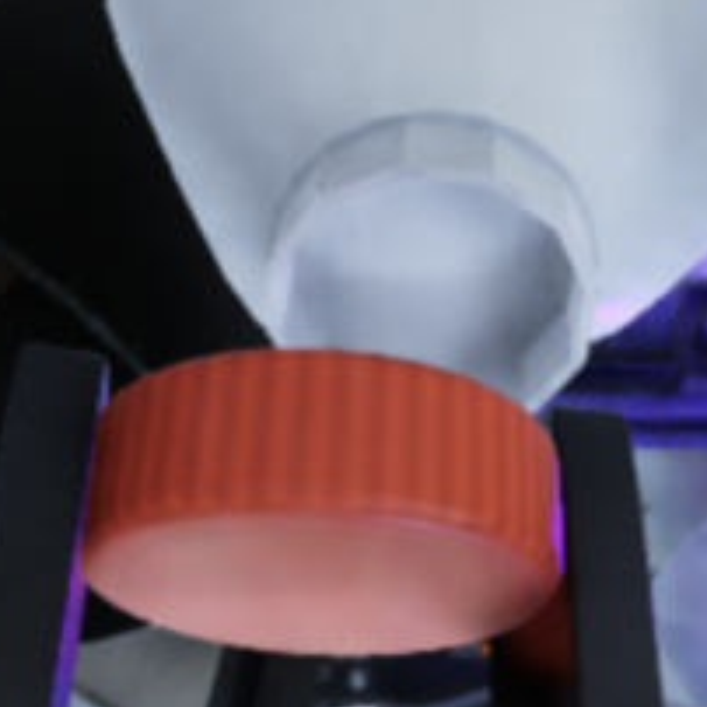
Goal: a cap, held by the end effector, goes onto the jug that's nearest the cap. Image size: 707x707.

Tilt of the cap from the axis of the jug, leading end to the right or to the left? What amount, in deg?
Left, 5°
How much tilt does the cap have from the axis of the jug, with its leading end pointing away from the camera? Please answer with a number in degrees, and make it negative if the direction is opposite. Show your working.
If it were straight, the cap would be seen about 42° from end-on
It's seen about 65° from end-on
Its back end leans 65 - 42 = 23° further from the camera, so its leading end points nearer to the camera
Answer: -23
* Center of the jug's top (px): [431, 314]
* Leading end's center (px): [323, 454]
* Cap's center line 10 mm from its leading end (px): [316, 563]
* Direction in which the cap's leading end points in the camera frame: [0.07, -0.79, 0.61]
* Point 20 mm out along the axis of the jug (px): [421, 444]
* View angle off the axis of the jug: 35°
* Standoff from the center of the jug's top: 22.7 mm
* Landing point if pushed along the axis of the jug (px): [349, 306]
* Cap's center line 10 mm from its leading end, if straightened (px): [308, 537]
